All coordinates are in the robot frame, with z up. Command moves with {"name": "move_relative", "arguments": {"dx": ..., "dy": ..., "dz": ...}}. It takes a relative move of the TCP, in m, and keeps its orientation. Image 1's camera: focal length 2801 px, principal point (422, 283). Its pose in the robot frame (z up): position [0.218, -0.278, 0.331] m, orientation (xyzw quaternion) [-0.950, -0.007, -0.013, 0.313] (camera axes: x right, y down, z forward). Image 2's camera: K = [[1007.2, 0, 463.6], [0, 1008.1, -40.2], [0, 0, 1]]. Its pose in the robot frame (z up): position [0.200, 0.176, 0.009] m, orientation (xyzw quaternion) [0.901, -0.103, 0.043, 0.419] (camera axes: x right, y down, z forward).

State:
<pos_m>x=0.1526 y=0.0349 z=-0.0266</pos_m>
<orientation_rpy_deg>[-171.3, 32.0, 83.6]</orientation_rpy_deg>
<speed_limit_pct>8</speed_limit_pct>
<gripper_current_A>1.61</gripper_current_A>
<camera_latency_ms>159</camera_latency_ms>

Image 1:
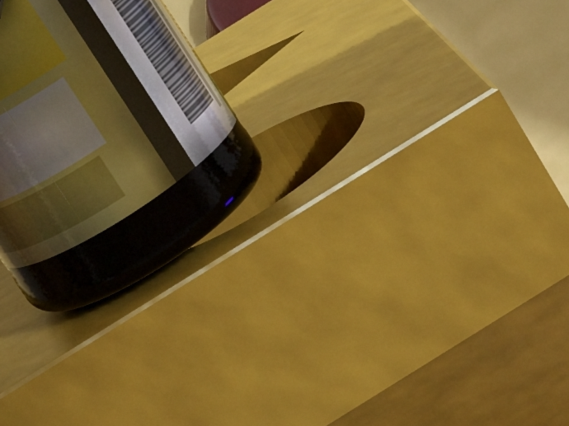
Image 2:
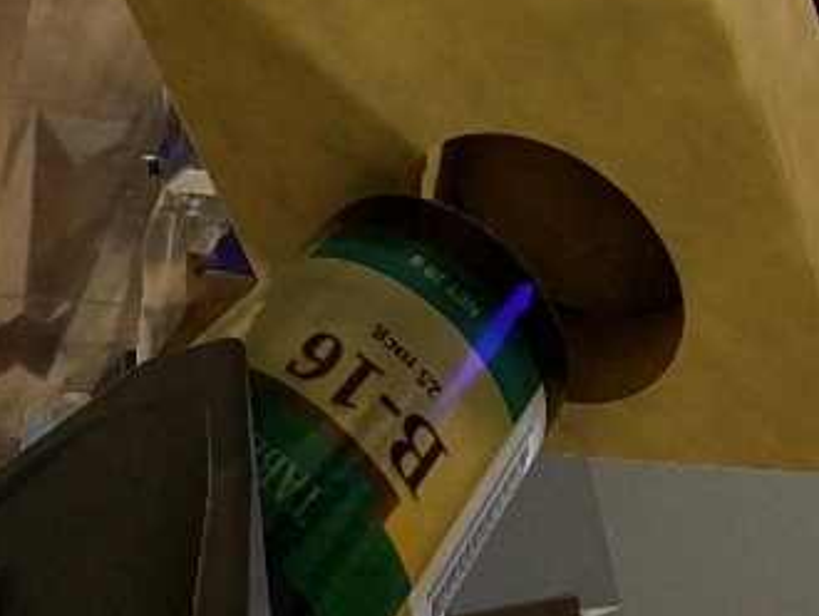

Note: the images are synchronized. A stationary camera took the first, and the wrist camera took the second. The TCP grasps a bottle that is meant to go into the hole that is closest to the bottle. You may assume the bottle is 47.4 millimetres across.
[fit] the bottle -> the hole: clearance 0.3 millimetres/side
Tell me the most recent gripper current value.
1.61 A
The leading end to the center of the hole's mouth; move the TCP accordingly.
{"name": "move_relative", "arguments": {"dx": 0.0154, "dy": 0.0127, "dz": 0.0017}}
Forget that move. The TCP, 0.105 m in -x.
{"name": "move_relative", "arguments": {"dx": -0.1050, "dy": 0.0000, "dz": 0.0000}}
